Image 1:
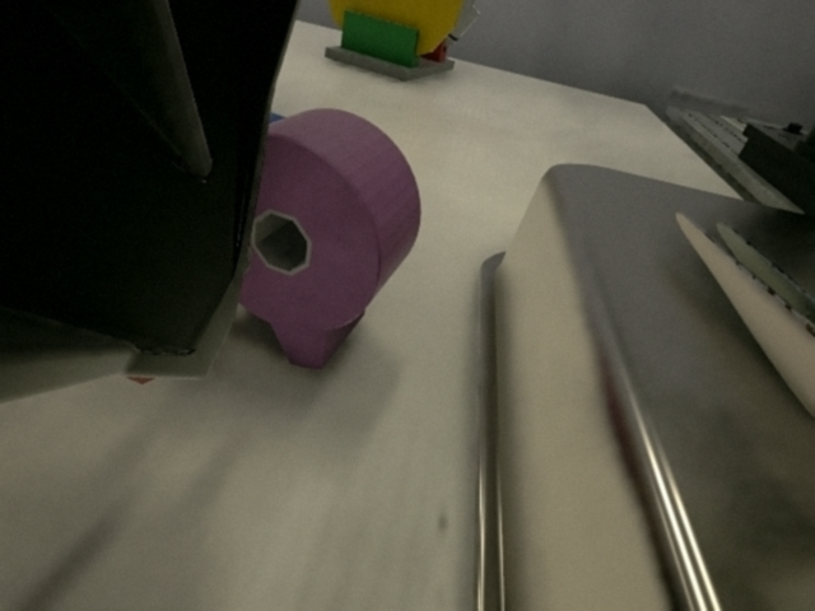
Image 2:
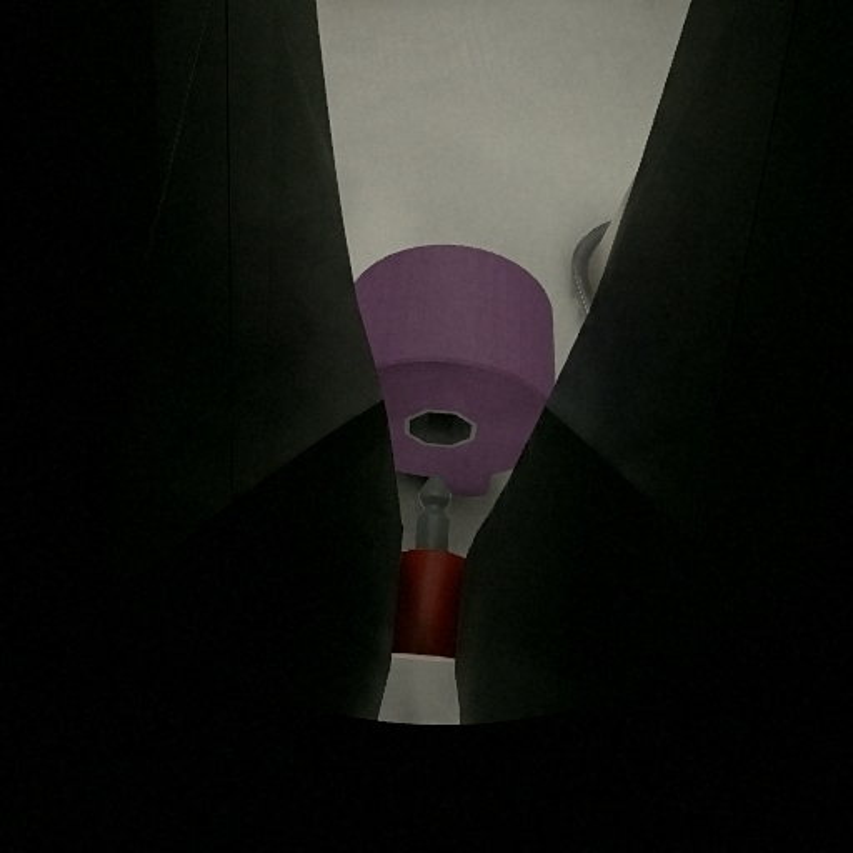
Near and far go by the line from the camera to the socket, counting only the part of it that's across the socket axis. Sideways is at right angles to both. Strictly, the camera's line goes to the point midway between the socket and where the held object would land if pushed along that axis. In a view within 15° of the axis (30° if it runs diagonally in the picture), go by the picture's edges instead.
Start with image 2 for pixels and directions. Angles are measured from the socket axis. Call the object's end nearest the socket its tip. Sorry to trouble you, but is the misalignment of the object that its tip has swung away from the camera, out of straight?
No
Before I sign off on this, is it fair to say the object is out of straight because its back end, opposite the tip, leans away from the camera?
Yes
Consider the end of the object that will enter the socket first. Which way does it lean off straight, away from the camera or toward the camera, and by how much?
Toward the camera, 5.1°
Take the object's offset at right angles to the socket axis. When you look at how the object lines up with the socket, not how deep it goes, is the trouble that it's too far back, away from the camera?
No
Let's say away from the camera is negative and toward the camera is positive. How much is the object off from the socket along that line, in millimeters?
+4 mm
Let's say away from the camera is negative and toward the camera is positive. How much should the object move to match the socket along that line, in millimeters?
-4 mm
